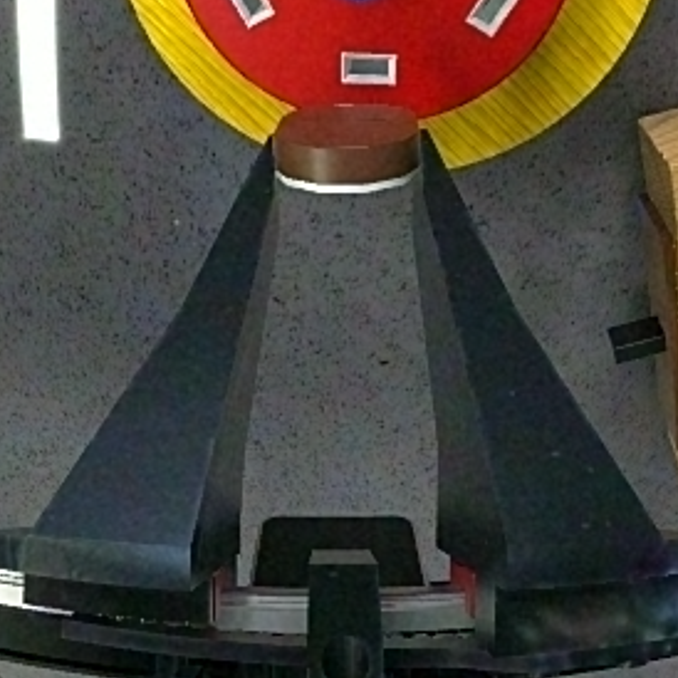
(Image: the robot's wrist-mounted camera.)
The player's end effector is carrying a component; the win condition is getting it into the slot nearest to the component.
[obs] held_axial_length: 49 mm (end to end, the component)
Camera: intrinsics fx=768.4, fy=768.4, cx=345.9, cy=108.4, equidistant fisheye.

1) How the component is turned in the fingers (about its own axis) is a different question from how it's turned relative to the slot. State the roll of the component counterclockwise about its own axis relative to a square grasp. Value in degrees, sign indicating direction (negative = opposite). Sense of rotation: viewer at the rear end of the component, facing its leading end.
+2.5
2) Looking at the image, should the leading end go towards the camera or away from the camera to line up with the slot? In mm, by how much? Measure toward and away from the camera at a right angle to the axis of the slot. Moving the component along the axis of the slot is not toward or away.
0.8 mm towards
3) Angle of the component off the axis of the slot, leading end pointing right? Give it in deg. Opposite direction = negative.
-0.3
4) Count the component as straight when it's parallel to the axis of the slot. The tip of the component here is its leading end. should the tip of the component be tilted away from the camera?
no
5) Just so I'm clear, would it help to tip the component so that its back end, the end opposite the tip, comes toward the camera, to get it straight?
No
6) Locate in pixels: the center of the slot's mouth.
(368, 68)
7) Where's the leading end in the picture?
(354, 107)
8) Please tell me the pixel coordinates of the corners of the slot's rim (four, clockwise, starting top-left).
(345, 57), (392, 58), (391, 80), (345, 78)
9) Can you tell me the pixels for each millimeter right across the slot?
3.9
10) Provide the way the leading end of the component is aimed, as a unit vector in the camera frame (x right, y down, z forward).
[0.04, -0.21, 0.98]
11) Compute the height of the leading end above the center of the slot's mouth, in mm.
26.6
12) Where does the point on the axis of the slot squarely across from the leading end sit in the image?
(363, 105)
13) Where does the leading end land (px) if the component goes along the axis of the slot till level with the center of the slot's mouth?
(360, 70)
